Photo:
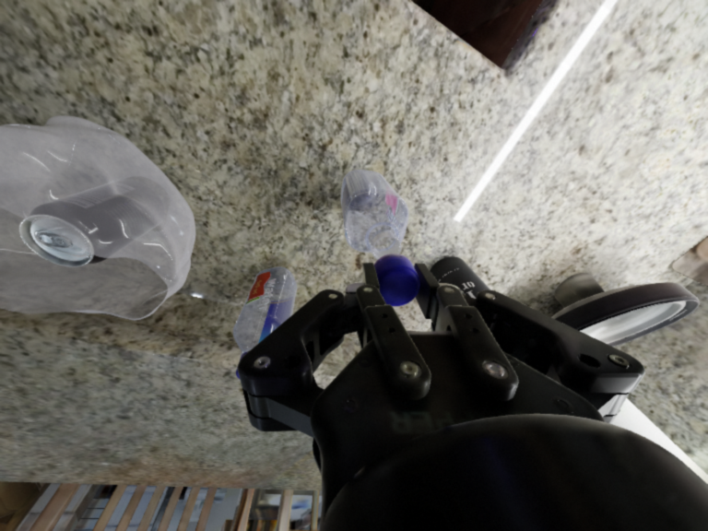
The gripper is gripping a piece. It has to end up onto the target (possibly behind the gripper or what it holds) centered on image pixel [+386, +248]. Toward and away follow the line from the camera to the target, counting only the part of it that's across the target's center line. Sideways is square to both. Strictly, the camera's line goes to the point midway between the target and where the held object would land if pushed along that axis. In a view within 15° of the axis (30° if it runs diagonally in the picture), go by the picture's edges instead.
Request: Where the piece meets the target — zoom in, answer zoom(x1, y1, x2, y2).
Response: zoom(330, 220, 430, 320)
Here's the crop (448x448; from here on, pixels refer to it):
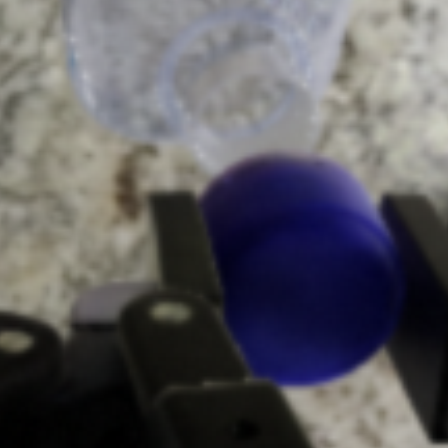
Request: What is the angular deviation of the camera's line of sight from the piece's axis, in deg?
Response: 28°
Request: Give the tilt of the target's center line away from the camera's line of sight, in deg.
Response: 31°
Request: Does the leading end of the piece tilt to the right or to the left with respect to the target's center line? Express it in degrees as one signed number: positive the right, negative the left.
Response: +1
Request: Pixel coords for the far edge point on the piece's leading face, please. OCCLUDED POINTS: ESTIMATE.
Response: (312, 315)
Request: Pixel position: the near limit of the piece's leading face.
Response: (245, 157)
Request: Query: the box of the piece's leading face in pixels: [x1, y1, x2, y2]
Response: [183, 148, 376, 323]
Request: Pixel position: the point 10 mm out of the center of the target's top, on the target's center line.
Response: (265, 153)
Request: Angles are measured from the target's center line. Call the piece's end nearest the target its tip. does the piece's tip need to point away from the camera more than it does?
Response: no
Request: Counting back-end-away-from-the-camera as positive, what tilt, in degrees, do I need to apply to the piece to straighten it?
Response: 9 degrees
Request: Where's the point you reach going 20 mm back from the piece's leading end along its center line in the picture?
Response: (302, 300)
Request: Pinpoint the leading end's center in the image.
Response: (279, 239)
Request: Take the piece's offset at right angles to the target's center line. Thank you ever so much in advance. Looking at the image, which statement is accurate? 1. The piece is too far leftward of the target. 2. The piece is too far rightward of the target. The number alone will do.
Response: 1
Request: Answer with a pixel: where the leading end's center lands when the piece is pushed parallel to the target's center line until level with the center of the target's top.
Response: (236, 132)
